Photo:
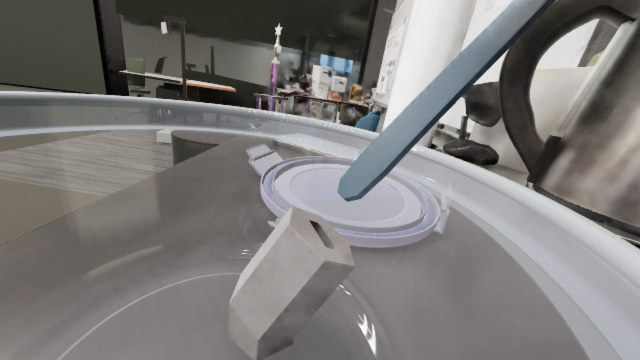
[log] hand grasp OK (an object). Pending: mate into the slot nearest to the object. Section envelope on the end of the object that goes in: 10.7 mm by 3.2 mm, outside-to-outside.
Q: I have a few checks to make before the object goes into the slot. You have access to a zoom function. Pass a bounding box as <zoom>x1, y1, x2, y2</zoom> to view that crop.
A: <zoom>250, 50, 500, 300</zoom>
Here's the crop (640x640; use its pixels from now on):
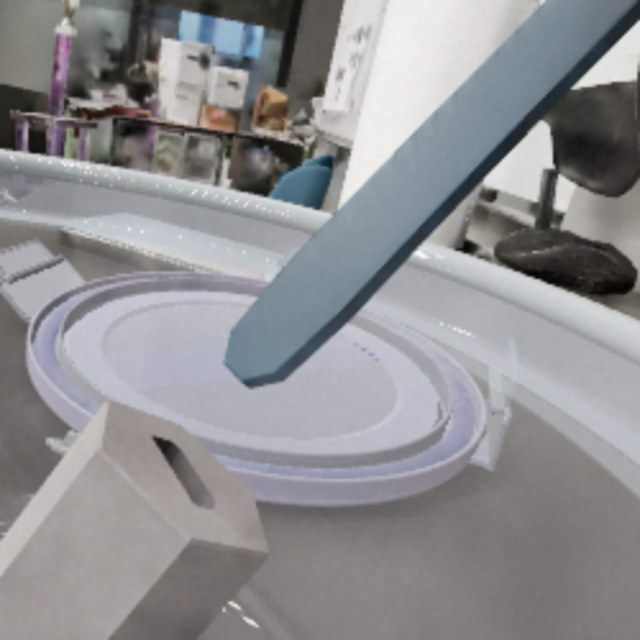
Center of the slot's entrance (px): x=185, y=471
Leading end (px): x=236, y=376
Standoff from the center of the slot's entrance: 14.2 mm
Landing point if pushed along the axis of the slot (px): x=164, y=466
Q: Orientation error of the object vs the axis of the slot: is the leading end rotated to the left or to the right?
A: Left
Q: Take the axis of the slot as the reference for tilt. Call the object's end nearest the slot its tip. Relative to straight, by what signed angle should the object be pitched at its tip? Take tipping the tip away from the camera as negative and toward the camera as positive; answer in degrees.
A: -8°
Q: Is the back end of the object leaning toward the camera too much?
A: No
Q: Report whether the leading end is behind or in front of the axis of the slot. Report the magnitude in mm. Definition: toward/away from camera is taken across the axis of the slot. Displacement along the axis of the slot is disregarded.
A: 2.9 mm in front
